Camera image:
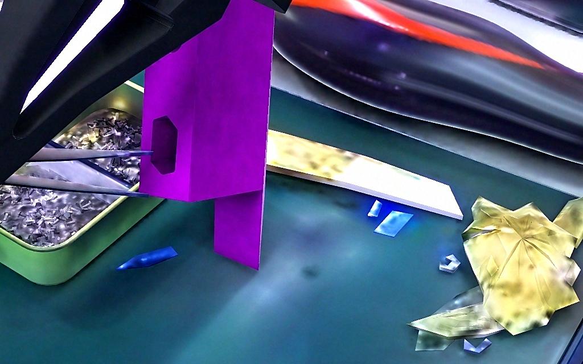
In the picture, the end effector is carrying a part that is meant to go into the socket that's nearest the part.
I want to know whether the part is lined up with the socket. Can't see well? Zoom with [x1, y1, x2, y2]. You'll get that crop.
[30, 130, 220, 320]
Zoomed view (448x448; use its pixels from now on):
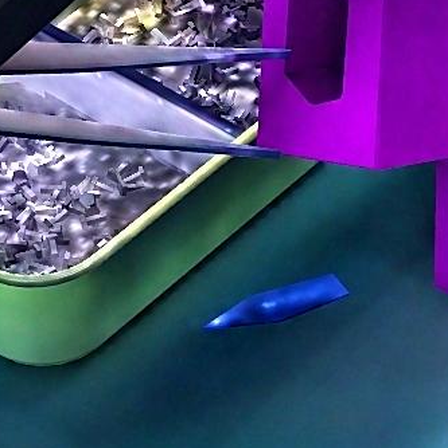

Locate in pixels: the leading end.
(284, 104)

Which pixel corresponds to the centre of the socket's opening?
(316, 35)

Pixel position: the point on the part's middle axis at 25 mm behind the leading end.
(175, 98)

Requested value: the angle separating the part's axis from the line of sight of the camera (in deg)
32

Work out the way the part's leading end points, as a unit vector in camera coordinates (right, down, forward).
[0.44, 0.03, 0.90]

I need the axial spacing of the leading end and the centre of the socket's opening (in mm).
2.1

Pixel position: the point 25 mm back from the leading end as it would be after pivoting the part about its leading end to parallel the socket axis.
(164, 120)

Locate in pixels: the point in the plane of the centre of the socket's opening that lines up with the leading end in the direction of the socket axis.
(293, 103)

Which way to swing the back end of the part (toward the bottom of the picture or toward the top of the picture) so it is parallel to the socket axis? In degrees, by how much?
6° down

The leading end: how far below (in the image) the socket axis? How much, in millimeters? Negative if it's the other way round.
8.5

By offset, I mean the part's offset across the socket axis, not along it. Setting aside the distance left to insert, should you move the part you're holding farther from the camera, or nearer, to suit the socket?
Nearer

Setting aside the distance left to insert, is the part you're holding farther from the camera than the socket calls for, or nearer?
Farther

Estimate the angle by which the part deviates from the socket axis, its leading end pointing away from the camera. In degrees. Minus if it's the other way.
5

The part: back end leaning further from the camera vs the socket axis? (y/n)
no
